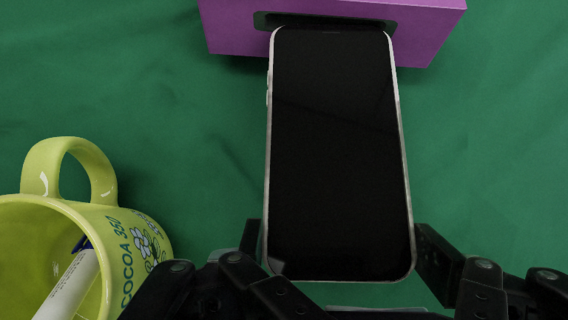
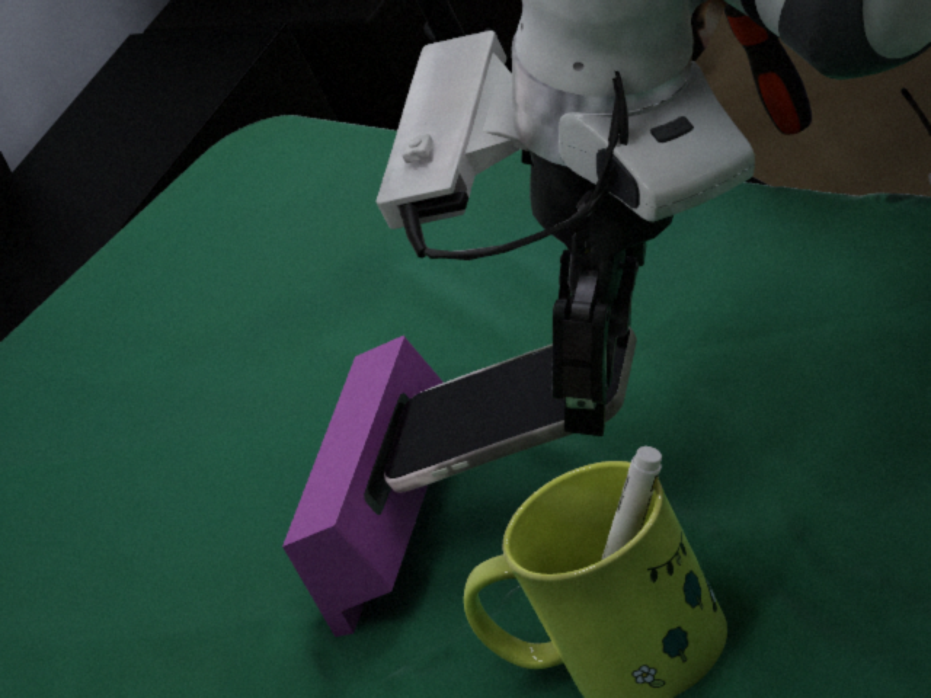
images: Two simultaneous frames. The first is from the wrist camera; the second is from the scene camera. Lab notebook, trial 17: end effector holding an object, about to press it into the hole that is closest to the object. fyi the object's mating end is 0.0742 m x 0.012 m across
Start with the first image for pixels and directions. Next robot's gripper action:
Swing the object's rear end 5° towards the camera, pivoting on its leading end. Twist it 2° clockwise, as seen from its rear end. Move the object 3.1 mm left. Then push it straight in.
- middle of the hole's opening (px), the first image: x=324, y=26
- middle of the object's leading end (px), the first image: x=329, y=29
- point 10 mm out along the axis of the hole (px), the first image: x=324, y=38
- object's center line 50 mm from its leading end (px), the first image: x=331, y=99
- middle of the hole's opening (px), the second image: x=391, y=453
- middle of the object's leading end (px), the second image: x=396, y=447
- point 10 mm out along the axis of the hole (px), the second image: x=405, y=447
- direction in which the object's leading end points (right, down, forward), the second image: [-0.83, 0.30, 0.47]
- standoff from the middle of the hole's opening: 3.0 mm
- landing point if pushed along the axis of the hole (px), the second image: x=392, y=449
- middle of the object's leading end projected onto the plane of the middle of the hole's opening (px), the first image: x=329, y=26
